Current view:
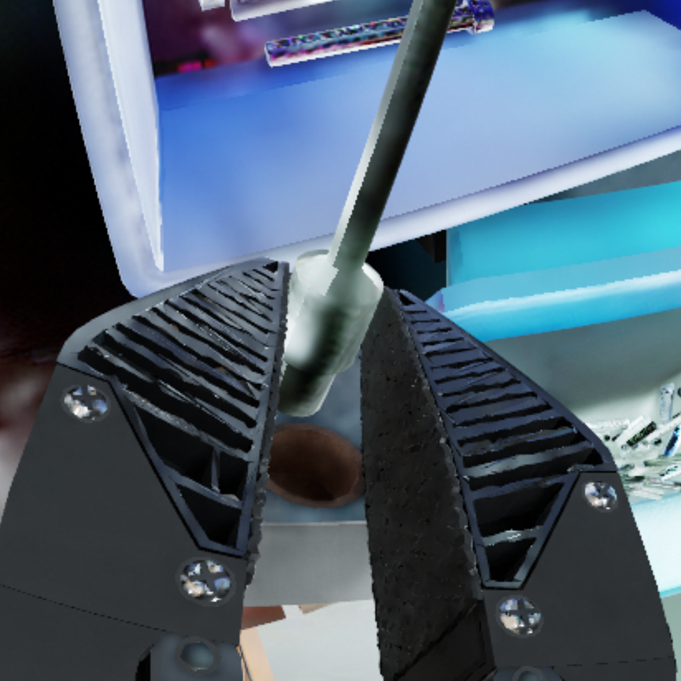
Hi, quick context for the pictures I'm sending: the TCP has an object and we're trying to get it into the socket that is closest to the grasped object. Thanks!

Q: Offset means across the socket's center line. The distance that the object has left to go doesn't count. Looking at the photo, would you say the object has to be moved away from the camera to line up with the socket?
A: No
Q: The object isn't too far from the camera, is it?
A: Yes, it is.
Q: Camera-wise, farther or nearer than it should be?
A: Farther
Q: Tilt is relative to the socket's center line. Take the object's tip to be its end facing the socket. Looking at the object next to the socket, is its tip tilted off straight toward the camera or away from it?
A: Its tip is tilted off away from the camera.
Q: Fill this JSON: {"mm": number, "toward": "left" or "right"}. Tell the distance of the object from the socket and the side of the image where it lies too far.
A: {"mm": 7.7, "toward": "left"}
